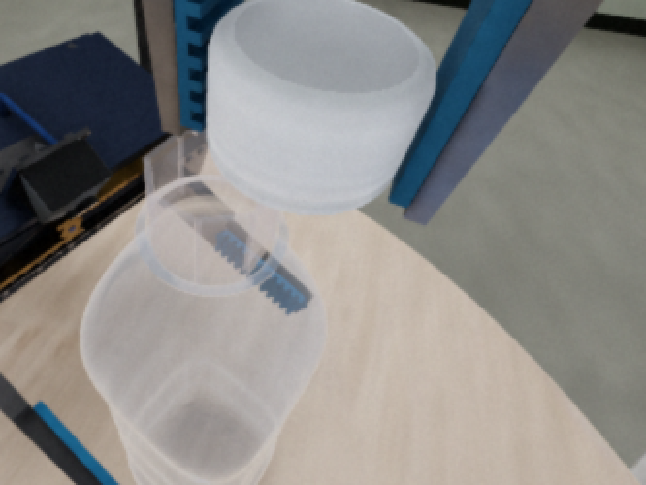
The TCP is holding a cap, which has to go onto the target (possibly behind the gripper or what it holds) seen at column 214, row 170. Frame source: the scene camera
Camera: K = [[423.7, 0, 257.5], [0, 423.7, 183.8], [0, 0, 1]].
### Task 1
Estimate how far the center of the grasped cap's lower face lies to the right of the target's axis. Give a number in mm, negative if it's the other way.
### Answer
15.0
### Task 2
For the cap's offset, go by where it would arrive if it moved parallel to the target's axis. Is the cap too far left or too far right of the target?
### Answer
right
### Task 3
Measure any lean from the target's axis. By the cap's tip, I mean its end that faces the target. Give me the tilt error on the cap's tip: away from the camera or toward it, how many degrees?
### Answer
Away from the camera, 3°
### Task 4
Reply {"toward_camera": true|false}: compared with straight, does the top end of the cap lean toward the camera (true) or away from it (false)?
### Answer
{"toward_camera": true}
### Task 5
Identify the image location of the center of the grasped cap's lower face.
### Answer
(299, 150)
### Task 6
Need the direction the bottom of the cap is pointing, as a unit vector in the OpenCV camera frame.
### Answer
[-0.10, 0.67, 0.74]
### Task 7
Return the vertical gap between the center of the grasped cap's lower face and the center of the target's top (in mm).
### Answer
7.6
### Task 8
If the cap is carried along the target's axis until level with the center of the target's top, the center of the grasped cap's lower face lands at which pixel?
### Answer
(292, 180)
